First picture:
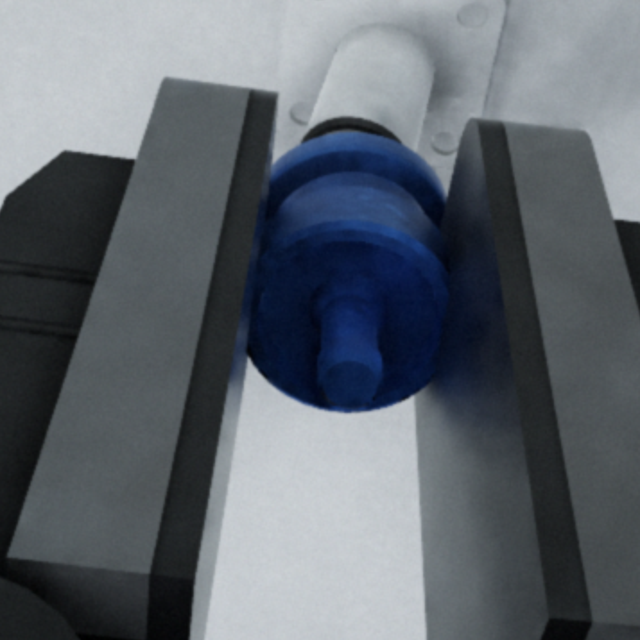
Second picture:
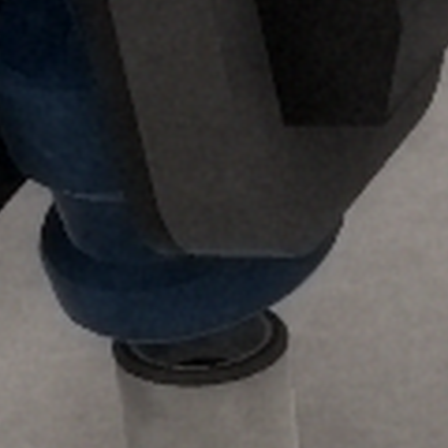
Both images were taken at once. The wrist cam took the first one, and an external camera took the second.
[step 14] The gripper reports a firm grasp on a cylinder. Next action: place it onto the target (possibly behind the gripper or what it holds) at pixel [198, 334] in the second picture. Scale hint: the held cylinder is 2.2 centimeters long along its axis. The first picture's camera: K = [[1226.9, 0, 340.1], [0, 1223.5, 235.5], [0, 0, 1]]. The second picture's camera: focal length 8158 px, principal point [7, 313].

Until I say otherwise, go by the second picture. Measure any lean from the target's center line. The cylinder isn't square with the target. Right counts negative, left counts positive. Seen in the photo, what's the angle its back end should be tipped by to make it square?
-13.5°

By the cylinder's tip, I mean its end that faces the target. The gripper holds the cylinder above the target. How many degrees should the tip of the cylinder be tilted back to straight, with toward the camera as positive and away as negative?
+9.0°

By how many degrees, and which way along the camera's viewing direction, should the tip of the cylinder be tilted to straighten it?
9.0° toward the camera

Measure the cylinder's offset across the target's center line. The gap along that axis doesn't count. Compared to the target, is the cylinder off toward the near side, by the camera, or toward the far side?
Toward the far side, 2.4 mm.

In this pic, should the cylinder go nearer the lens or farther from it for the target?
Nearer

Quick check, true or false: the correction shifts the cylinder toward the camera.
True
